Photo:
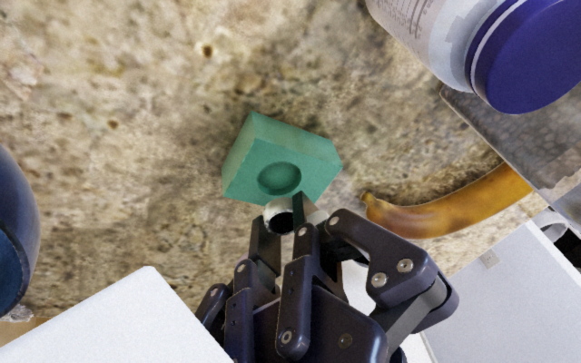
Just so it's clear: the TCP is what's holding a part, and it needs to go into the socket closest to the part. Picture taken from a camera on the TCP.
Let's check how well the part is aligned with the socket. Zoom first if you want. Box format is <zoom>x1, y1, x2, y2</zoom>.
<zoom>210, 120, 320, 230</zoom>
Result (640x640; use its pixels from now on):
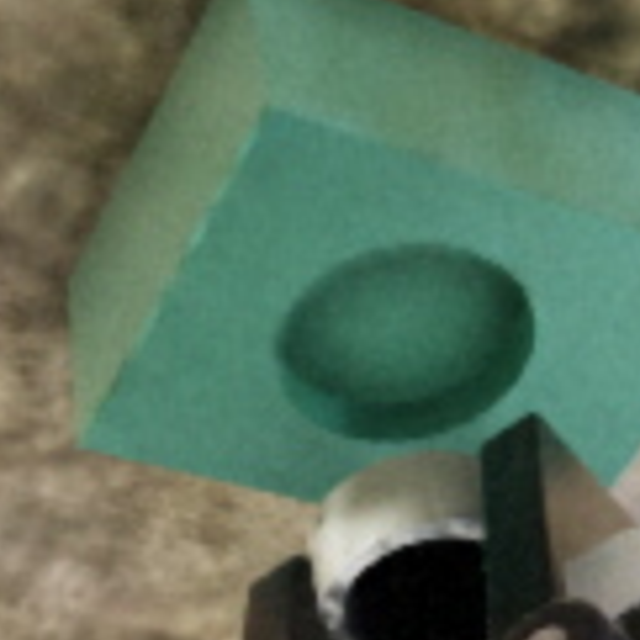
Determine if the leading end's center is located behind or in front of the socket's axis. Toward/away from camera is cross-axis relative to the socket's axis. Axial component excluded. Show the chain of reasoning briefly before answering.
Leading end at (419, 527), socket at (405, 347)
Gap along the axis ≈ 20.0 mm
Pushed straight in, it lands at (391, 400)
Its miss has a component of 49.2 px away from the viewer
Scale that way ≈ 6.34 px/mm
Offset = 49.2 / 6.34 = 7.8 mm
So: behind
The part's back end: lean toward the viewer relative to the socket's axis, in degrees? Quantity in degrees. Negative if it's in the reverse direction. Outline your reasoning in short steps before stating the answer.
If it were straight, the part would be seen about 48° from end-on
It's seen about 47° from end-on
Its back end leans 48 - 47 = 1° toward the viewer, so its leading end points away from the viewer
So: 1
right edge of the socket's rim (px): (535, 318)
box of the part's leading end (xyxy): [308, 448, 527, 602]
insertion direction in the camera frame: [-0.18, -0.67, 0.72]
